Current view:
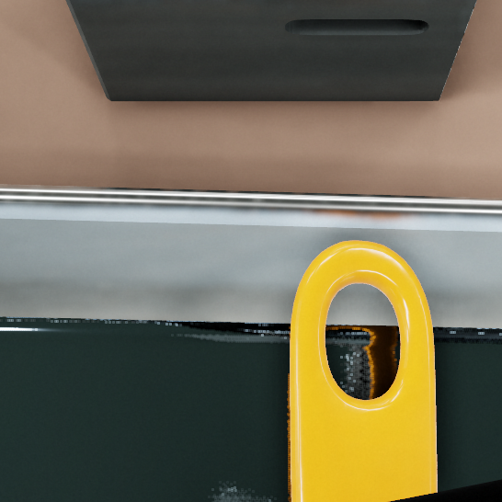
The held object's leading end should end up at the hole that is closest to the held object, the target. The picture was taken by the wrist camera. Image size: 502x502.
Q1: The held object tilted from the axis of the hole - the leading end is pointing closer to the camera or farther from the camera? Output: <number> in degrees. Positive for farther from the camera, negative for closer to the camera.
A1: 1

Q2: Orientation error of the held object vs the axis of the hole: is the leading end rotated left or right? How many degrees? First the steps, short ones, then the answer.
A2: Leading end at x=362, y=241
30 mm back along its center line: x=365, y=481
If it were straight, that would be at x=368, y=481
The difference has a component of 3.1 px left
At about 8.34 px/mm, that's 3.1 / 8.34 = 0.4 mm
Its tail end leans asin(0.4 / 30) = 1° that way, so its leading end points right
=> 1° right

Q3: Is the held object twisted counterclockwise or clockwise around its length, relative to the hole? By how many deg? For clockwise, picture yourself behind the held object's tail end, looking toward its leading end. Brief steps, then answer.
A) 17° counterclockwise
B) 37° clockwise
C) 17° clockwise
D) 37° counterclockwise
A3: Across its leading end, its midline runs from x=327, y=237 to x=396, y=244
Matched to the hole, that would run from x=325, y=240 to x=399, y=241
So it's rolled about 17° clockwise
=> C

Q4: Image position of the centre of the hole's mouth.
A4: x=356, y=27

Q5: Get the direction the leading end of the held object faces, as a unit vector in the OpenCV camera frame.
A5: [0.00, -0.96, 0.29]

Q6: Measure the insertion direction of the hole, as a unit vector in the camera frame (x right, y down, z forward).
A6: [-0.01, -0.96, 0.28]

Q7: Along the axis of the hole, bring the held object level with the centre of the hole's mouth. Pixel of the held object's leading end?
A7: x=356, y=24

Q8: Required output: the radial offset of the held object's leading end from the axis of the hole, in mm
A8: 0.8
